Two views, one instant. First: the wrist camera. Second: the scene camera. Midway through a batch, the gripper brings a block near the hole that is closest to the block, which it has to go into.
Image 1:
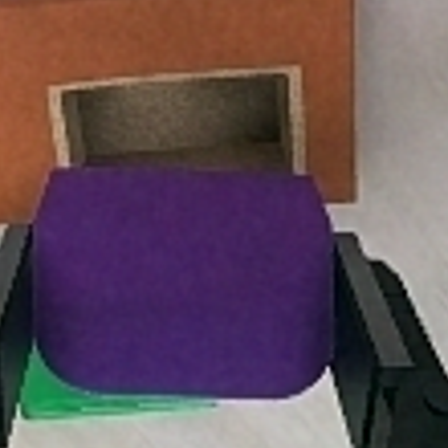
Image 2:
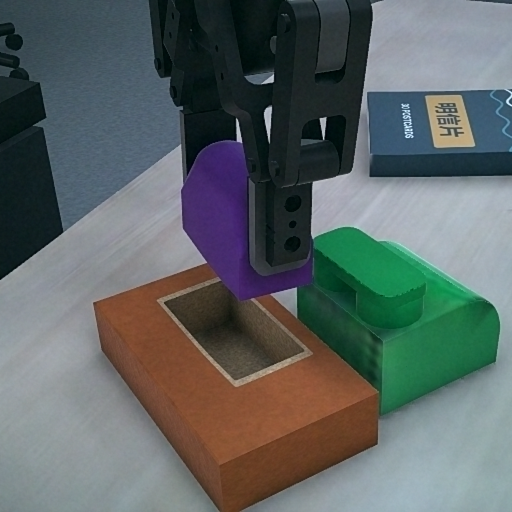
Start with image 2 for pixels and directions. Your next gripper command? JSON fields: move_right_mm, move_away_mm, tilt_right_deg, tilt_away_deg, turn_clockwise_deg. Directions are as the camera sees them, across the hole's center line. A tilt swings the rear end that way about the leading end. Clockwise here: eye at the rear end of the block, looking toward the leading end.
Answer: {"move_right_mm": -7.5, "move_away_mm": -3.1, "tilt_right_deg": -4, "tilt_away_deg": -1, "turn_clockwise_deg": -6}
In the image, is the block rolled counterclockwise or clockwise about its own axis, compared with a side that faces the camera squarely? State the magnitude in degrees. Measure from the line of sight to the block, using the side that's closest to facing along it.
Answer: Counterclockwise, 23°
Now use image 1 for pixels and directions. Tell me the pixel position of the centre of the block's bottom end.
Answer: [180, 222]
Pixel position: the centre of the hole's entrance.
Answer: [178, 134]
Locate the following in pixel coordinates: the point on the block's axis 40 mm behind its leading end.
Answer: [183, 358]
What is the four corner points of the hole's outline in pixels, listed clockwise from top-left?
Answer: [59, 88], [289, 71], [293, 178], [73, 193]
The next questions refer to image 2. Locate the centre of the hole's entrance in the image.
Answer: [230, 325]
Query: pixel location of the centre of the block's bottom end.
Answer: [243, 256]
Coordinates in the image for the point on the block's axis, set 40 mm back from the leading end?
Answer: [243, 165]
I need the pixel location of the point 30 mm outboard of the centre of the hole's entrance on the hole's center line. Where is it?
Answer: [225, 265]
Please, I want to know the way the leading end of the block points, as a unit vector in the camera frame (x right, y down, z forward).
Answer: [-0.01, 0.86, 0.51]
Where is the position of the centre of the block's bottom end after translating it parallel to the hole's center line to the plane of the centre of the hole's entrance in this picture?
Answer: [247, 319]
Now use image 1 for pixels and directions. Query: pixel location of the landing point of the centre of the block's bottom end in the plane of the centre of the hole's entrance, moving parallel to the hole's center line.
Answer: [178, 159]
